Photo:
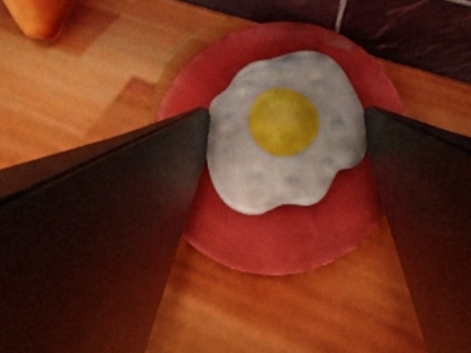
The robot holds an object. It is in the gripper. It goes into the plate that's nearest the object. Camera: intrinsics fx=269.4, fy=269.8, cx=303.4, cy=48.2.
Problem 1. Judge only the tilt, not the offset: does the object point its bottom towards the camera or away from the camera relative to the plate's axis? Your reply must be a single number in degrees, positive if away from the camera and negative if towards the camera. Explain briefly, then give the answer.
If it were straight, the object would be seen about 19° from end-on
It's seen about 10° from end-on
Its top leans 19 - 10 = 9° towards the camera, so its bottom points away from the camera
So: 9

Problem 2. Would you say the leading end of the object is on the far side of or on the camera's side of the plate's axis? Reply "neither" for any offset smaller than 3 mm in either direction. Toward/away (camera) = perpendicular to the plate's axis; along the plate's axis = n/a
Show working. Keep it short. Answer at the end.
Bottom at [285, 123], plate at [286, 117]
Gap along the axis ≈ 4.6 mm
Pushed straight in, it lands at [285, 127]
Its miss has a component of 10.1 px towards the camera
Scale that way ≈ 2.56 px/mm
Offset = 10.1 / 2.56 = 3.9 mm
So: Camera's side

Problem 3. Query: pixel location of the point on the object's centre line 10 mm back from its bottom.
[285, 118]

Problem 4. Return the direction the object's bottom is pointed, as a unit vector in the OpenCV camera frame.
[-0.05, 0.43, 0.90]

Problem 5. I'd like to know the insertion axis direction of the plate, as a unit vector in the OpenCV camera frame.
[-0.04, 0.56, 0.83]

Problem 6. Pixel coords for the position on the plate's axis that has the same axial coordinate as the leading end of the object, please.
[286, 113]
